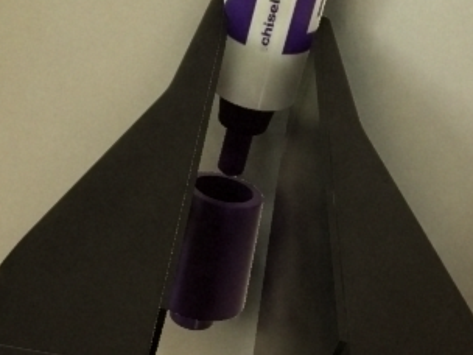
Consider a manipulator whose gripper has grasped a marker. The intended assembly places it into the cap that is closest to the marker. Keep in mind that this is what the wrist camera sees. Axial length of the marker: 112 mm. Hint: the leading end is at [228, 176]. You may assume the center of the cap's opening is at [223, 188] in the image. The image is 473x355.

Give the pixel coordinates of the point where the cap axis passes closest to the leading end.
[224, 183]

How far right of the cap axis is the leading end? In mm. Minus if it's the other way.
0

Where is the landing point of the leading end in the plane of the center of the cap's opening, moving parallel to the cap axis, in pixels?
[226, 182]

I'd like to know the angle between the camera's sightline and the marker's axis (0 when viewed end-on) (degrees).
58.0°

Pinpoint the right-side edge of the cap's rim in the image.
[253, 196]

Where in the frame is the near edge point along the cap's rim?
[220, 200]

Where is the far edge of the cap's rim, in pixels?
[226, 177]

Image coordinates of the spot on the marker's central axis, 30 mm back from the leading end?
[266, 32]

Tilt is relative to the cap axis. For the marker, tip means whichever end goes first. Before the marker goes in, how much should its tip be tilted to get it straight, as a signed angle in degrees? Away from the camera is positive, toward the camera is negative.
-9.5°

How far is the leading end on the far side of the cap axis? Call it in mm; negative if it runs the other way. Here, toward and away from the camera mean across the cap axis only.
3

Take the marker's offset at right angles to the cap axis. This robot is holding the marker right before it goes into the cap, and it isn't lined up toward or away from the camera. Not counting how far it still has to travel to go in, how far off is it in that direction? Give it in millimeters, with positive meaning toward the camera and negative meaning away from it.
-3 mm

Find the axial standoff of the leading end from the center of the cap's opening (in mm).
1 mm
